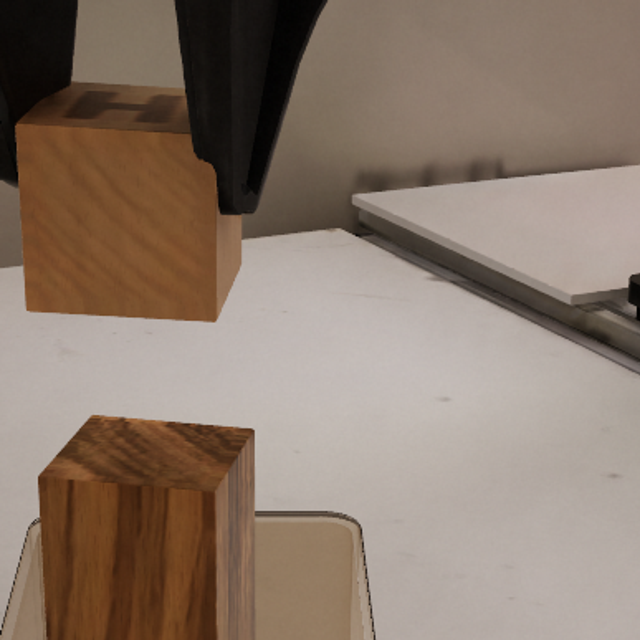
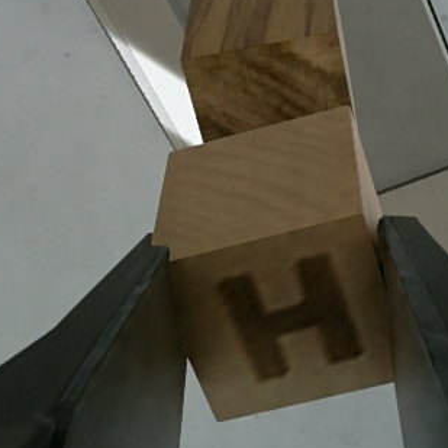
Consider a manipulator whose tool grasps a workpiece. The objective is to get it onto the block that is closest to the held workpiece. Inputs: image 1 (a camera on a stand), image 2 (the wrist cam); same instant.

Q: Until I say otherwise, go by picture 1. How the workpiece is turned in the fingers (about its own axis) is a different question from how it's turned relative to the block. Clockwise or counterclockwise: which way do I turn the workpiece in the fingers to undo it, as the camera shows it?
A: clockwise

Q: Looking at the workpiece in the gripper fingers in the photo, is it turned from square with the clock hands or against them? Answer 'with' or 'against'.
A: against

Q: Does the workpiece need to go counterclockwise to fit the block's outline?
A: No

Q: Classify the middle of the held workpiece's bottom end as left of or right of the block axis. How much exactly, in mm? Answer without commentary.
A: 1.1 mm left

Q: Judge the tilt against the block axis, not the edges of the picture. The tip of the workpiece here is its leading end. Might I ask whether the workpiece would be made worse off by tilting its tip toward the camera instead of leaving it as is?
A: No

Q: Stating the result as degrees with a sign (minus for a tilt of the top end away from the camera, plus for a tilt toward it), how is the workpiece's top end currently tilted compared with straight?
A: +2°

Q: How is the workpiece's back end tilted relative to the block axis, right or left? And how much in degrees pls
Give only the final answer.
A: 0 degrees

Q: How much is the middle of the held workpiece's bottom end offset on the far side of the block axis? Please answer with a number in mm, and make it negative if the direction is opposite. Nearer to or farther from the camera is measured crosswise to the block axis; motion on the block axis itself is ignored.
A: 1.1

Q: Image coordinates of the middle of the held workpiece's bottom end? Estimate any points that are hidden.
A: [138, 288]

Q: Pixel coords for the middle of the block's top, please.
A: [150, 450]

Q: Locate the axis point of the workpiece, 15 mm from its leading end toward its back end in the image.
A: [136, 197]

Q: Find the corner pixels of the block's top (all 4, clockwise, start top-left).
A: [90, 412], [256, 427], [215, 492], [35, 475]

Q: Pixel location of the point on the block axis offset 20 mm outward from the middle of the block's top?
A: [147, 336]

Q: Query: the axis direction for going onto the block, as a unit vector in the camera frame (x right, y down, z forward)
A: [-0.06, 0.91, 0.41]

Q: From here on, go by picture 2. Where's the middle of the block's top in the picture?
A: [274, 114]

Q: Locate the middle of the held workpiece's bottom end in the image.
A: [284, 203]

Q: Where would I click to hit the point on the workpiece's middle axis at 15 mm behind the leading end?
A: [284, 260]

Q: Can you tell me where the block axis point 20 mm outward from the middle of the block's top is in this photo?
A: [274, 174]

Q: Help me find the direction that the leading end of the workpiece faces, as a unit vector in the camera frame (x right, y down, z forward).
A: [-0.02, -0.47, 0.88]

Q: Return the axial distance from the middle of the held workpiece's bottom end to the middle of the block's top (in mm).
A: 27.9

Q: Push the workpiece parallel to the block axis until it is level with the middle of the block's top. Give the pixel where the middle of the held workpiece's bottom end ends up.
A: [282, 116]

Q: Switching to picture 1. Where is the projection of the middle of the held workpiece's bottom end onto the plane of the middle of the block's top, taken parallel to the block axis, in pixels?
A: [143, 448]

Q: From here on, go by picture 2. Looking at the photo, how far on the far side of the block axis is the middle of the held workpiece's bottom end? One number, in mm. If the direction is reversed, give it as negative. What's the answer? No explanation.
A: 0.5
